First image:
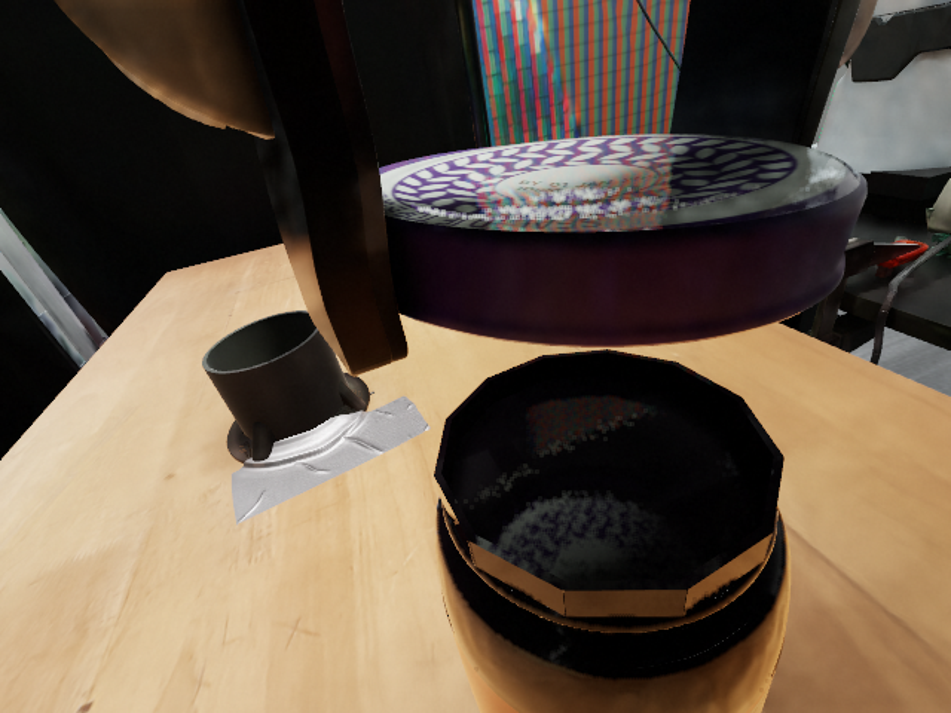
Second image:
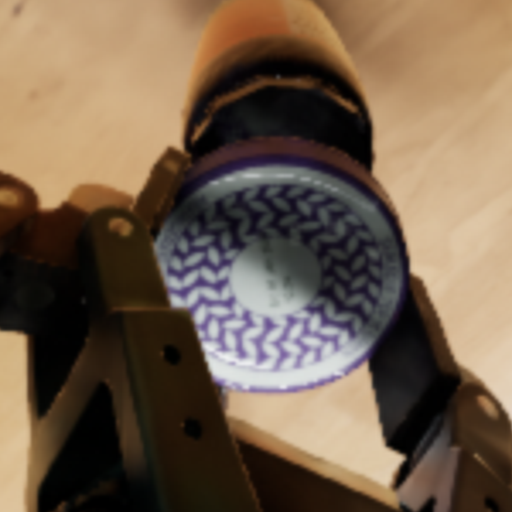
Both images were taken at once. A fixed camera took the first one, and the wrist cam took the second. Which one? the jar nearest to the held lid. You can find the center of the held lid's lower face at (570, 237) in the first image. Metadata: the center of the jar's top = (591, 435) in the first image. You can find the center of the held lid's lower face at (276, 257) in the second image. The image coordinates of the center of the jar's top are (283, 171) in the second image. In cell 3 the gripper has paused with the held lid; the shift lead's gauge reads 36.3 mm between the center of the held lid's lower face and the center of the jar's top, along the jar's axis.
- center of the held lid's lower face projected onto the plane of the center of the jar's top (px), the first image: (579, 417)

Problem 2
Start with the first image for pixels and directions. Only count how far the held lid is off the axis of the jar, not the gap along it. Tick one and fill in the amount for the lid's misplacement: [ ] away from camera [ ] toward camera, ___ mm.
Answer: Away from camera, 5.1 mm

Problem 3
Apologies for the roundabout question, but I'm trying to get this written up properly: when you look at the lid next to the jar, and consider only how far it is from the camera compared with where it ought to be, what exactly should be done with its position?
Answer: Move it closer to the camera
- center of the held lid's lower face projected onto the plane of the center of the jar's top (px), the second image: (270, 181)

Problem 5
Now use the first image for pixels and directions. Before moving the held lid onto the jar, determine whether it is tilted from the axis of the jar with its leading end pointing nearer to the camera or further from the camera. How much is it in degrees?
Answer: 1 degree nearer
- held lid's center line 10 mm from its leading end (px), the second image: (275, 281)

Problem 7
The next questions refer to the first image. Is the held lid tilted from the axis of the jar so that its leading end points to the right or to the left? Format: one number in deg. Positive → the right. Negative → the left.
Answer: -6

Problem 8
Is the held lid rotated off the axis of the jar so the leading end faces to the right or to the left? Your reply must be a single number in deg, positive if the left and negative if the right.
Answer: 6
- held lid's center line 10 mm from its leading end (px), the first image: (574, 168)
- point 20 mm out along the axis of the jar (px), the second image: (287, 207)
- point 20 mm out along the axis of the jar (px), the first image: (589, 344)
